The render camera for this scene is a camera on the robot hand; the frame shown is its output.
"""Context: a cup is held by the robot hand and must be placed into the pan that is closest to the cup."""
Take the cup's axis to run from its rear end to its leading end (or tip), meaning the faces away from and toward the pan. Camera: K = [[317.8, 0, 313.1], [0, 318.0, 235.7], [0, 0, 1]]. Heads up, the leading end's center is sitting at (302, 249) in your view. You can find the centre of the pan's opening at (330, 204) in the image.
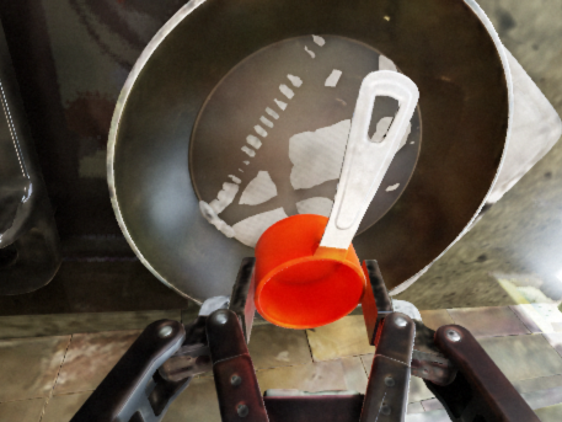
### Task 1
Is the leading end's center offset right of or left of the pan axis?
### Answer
Left
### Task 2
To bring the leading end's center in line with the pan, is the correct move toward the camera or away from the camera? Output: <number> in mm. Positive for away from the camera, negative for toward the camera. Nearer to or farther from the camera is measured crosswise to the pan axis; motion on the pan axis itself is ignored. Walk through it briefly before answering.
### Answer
Leading end at (302, 249), pan at (330, 204)
Gap along the axis ≈ 7.3 mm
Pushed straight in, it lands at (299, 240)
Its miss has a component of 22.3 px away from the camera
Scale that way ≈ 1.38 px/mm
Offset = 22.3 / 1.38 = 16.2 mm
Answer: -16.2
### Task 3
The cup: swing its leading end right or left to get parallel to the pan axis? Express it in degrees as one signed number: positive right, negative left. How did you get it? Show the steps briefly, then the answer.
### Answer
Leading end at (302, 249)
30 mm back along its center line: (311, 293)
If it were straight, that would be at (316, 292)
The difference has a component of 5.4 px left
At about 2.1 px/mm, that's 5.4 / 2.1 = 2.6 mm
Its rear end leans asin(2.6 / 30) = 5° that way, so its leading end points right
Answer: -5
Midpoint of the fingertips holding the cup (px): (308, 268)
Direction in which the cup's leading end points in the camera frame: [-0.16, -0.66, 0.74]
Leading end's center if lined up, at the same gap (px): (334, 212)
